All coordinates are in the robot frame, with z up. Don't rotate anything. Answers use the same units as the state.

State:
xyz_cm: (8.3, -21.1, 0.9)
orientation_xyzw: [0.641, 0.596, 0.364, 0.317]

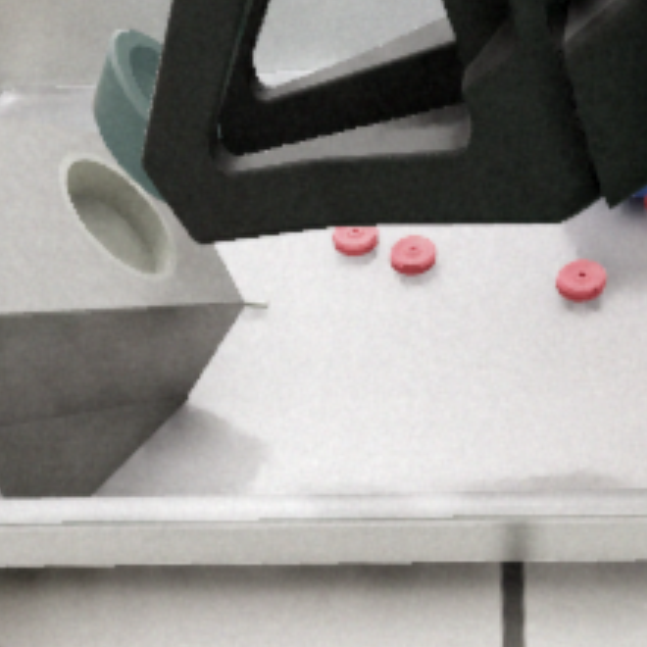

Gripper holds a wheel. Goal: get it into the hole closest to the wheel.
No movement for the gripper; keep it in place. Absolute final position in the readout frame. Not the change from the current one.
(8.3, -21.1, 0.9)
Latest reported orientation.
[0.641, 0.596, 0.364, 0.317]
